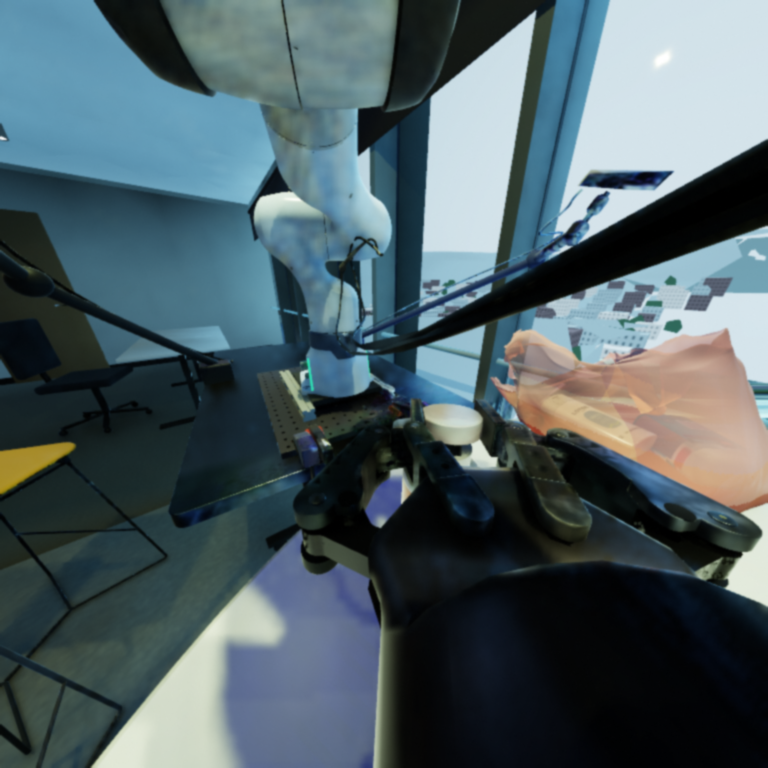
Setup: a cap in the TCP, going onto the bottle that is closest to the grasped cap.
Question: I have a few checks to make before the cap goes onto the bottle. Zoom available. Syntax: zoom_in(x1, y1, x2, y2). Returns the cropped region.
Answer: zoom_in(400, 370, 500, 470)
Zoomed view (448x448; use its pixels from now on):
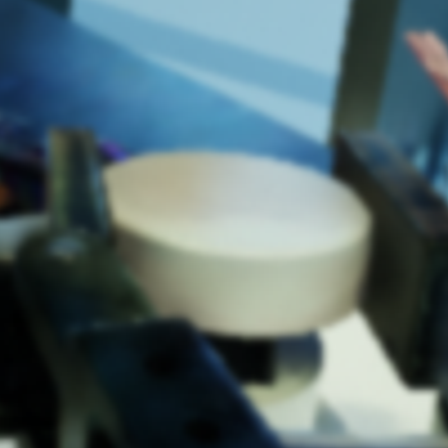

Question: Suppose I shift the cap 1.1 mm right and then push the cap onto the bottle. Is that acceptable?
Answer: Not yet. That move goes the wrong way. Swing the cap's tail end 3 deg right and 7 deg towards the camera, pivoting on its lower end. Move the cap 1.1 mm left. Then push it straight on.

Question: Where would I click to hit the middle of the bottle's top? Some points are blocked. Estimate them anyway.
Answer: [204, 330]

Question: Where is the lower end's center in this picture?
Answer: [220, 271]

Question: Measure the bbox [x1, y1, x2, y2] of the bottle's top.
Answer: [90, 266, 322, 408]

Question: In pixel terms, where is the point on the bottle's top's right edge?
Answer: [325, 354]

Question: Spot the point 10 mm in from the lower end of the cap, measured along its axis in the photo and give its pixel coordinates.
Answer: [225, 208]

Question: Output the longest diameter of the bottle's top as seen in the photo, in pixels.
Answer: 237 px

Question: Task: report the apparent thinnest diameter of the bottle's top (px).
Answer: 133 px

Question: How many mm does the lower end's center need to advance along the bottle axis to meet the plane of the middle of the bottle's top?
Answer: 11.0 mm

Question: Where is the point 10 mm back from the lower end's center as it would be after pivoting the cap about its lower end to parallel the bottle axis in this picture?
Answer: [228, 213]

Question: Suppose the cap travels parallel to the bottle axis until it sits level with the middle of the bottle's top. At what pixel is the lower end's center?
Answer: [212, 332]
